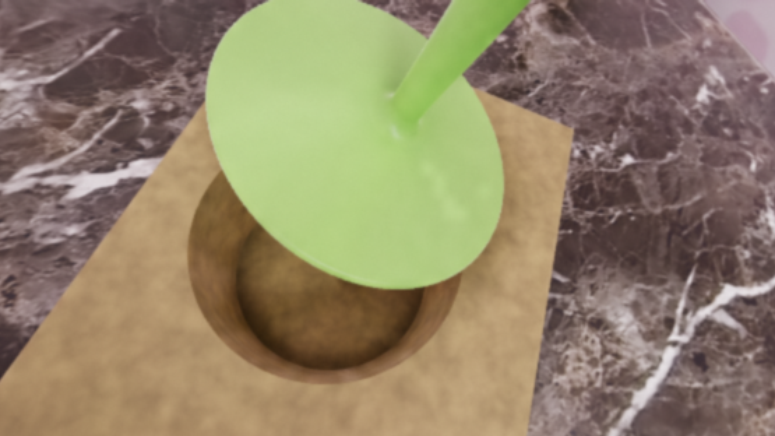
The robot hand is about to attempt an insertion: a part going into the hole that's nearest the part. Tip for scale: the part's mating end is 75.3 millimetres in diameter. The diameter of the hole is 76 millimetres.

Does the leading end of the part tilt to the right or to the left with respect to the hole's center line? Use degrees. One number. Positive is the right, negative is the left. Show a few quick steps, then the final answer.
Leading end at [385, 135]
20 mm back along its center line: [432, 72]
If it were straight, that would be at [403, 61]
The difference has a component of 31.7 px to the right
At about 5.43 px/mm, that's 31.7 / 5.43 = 5.8 mm
Its tail end leans asin(5.8 / 20) = 17° that way, so its leading end points to the left
Answer: -17

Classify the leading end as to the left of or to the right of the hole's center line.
Right

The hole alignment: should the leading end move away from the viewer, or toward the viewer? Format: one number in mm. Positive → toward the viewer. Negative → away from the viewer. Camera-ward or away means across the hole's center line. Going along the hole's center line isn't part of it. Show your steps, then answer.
Leading end at [385, 135], hole at [335, 238]
Gap along the axis ≈ 20.1 mm
Pushed straight in, it lands at [374, 178]
Its miss has a component of 65.0 px away from the viewer
Scale that way ≈ 3.07 px/mm
Offset = 65.0 / 3.07 = 21.2 mm
Answer: 21.2

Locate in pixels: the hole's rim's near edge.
[309, 383]

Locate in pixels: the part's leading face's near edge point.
[365, 286]

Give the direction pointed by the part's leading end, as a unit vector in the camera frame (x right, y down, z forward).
[-0.44, 0.25, 0.87]
